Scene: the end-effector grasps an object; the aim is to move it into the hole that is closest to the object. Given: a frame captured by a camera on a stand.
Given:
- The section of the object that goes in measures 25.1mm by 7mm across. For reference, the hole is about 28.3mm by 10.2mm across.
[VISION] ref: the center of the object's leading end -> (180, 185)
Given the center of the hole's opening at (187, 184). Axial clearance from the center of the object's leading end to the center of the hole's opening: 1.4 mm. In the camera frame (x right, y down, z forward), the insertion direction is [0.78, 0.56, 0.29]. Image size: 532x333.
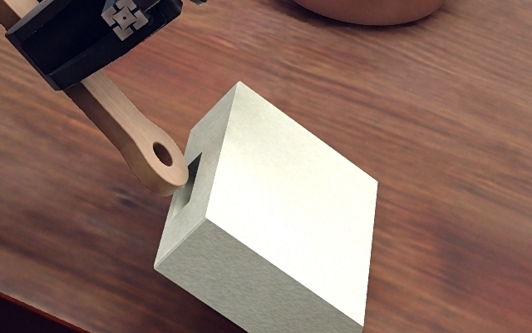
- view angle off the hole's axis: 75°
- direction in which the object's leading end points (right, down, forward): [0.65, 0.71, 0.27]
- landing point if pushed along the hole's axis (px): (183, 188)
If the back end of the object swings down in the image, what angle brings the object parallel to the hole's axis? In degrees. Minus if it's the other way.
12
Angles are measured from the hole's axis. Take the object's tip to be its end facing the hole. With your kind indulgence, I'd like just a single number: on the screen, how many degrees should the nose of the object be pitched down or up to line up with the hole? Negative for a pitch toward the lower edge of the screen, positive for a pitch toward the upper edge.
+12°
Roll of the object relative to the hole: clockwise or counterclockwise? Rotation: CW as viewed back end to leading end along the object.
counterclockwise
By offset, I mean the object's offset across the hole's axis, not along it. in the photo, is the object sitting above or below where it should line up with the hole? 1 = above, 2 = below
2
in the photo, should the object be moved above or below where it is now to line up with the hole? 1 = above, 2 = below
1
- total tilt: 12°
